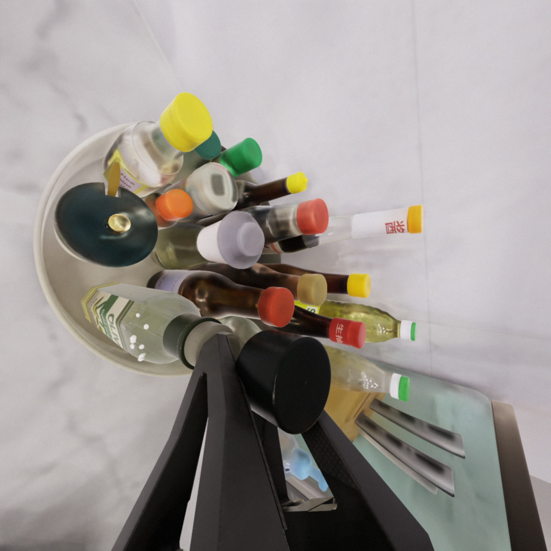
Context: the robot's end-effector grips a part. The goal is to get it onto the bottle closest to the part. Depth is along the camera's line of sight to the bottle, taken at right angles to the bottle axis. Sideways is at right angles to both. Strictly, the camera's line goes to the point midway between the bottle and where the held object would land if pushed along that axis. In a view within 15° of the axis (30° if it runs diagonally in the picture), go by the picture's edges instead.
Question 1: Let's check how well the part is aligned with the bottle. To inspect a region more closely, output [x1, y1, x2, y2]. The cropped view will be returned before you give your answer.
[150, 270, 330, 450]
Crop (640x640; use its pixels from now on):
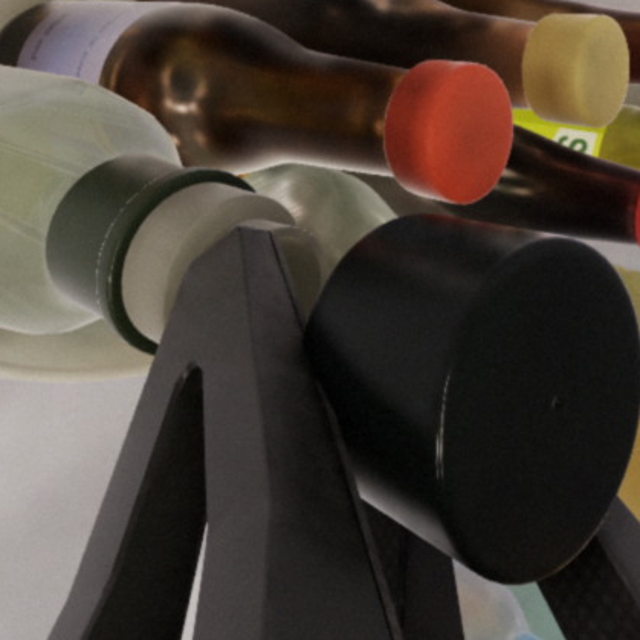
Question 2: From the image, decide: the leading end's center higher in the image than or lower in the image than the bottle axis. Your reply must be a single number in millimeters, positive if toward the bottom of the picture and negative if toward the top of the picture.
-0.6
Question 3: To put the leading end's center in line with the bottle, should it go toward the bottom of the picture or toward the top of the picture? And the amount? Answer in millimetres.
down, 0.6 mm
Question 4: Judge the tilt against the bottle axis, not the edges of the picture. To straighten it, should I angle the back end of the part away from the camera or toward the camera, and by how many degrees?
Away from the camera, 9.5 degrees
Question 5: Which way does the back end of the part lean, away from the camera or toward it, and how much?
Toward the camera, 9.5 degrees.
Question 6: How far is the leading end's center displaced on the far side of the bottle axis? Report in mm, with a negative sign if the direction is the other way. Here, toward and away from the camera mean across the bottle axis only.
-1.8
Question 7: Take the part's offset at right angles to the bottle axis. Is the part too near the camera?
Yes
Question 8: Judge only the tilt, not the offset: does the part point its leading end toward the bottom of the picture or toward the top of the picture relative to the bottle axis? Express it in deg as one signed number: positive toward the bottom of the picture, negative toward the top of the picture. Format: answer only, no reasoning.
+1.5
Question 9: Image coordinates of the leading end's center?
[409, 347]
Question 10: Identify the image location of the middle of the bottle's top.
[277, 296]
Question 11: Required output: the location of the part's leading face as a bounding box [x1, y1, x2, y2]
[295, 212, 499, 493]
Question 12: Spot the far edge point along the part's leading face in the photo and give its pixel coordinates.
[490, 381]
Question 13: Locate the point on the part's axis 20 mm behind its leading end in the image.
[541, 397]
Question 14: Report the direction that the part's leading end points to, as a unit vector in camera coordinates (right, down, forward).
[-0.67, 0.08, 0.73]
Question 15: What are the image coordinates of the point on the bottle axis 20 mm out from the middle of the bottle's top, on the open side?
[378, 339]
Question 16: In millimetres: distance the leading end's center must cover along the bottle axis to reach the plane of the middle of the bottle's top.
26.2 mm
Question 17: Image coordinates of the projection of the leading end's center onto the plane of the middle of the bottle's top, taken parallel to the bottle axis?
[271, 287]
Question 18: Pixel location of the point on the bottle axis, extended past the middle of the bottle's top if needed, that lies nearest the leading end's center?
[415, 356]
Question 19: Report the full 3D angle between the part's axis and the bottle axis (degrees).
9.6°
